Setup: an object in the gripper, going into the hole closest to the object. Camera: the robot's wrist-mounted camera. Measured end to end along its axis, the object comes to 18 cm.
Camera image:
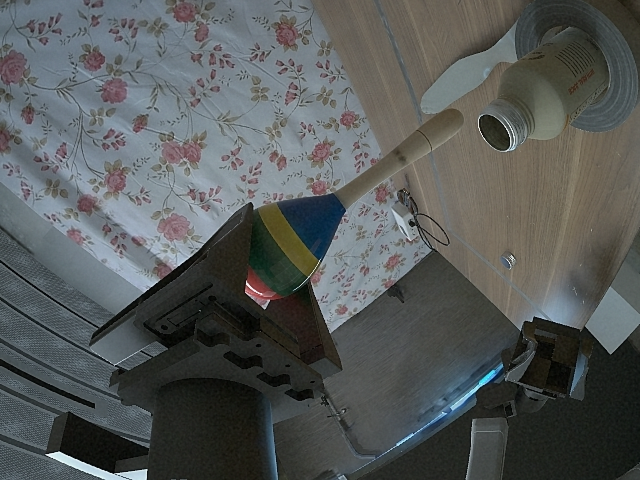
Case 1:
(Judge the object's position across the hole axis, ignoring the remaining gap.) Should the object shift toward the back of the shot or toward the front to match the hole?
Toward the back
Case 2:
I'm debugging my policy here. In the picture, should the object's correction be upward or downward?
Downward
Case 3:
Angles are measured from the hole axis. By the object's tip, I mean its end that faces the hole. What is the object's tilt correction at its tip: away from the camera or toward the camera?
The tip needs 4° away from the camera.
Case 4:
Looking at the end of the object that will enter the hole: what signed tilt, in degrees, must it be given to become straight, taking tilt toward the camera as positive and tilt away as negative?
-4°
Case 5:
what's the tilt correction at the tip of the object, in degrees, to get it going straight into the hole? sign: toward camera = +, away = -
-4°
